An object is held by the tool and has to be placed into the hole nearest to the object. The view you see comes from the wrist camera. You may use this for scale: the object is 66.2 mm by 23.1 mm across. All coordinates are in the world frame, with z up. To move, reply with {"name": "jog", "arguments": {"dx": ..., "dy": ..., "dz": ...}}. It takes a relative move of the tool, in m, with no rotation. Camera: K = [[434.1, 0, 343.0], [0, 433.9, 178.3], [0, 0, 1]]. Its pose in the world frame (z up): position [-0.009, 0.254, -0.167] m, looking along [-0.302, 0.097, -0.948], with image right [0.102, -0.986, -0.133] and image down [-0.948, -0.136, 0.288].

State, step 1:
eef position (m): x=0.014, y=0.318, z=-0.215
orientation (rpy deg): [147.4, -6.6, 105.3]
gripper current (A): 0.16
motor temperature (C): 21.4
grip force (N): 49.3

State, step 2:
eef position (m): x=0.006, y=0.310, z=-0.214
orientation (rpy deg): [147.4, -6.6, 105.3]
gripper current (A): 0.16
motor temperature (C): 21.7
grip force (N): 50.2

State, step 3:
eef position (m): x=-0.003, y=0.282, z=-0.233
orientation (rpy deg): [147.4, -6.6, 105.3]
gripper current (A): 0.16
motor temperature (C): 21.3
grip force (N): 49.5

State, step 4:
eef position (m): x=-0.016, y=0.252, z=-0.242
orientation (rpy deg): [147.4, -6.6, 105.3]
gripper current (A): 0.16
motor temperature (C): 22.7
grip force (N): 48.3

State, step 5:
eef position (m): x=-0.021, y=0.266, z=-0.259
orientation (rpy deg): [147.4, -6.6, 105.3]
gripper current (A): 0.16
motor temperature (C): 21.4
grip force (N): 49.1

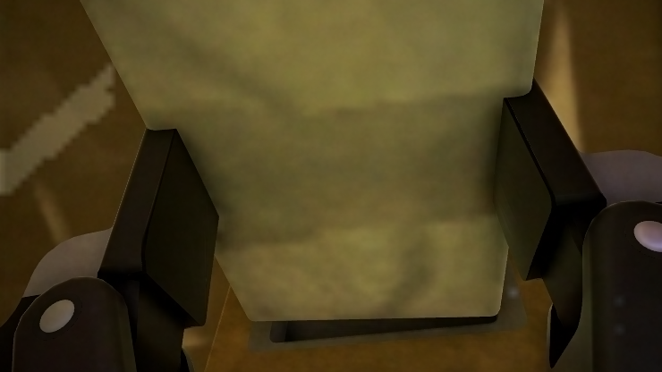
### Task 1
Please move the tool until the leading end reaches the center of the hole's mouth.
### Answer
{"name": "jog", "arguments": {"dx": -0.009, "dy": -0.003, "dz": -0.009}}

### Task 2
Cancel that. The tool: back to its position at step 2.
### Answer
{"name": "jog", "arguments": {"dx": 0.027, "dy": 0.044, "dz": 0.045}}
